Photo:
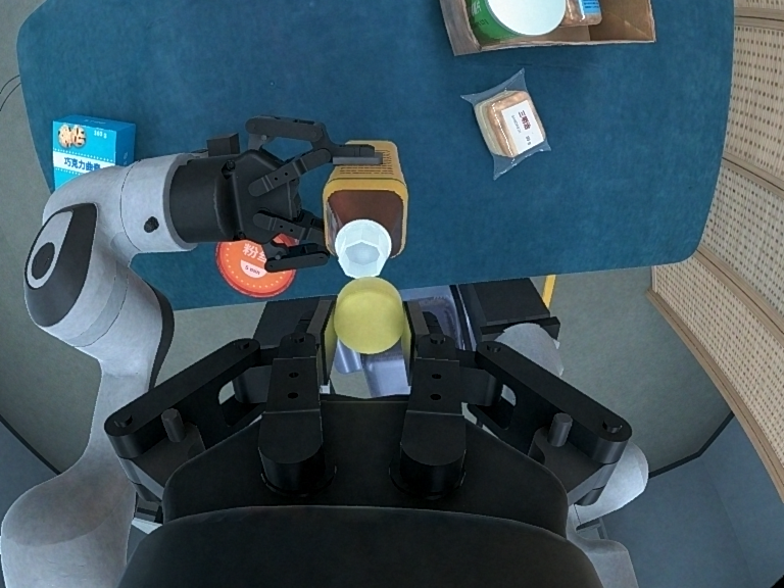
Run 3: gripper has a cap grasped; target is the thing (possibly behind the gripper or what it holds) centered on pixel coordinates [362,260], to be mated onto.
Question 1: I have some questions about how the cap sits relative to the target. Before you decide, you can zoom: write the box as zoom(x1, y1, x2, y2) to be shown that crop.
zoom(310, 180, 490, 360)
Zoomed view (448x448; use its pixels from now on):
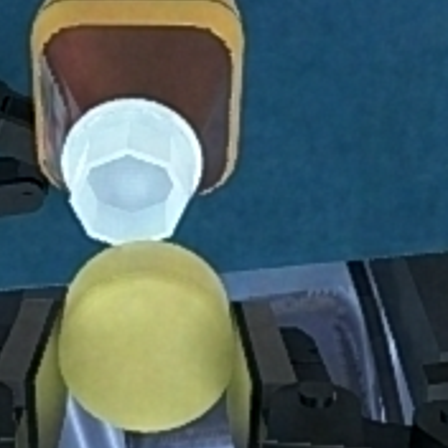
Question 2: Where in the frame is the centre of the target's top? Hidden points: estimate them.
(128, 200)
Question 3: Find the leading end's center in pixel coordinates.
(146, 317)
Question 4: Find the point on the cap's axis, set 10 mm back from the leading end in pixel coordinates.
(146, 340)
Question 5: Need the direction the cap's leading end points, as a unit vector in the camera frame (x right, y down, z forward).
[-0.06, -0.36, 0.93]
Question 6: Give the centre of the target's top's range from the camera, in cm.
19.3 cm
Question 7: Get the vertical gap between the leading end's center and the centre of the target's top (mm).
35.7
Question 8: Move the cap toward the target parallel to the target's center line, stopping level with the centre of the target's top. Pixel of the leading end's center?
(150, 219)
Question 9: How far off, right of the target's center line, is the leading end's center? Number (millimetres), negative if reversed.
5.0
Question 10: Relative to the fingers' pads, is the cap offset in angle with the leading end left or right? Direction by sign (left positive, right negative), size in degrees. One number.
1
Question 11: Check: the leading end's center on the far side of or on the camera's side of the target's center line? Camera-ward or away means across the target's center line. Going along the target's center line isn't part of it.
far side
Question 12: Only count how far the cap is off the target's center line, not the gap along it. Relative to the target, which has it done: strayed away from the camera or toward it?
away
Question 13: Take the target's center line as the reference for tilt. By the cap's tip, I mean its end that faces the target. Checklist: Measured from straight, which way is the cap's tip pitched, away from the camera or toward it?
The tip is pitched 14° away from the camera.
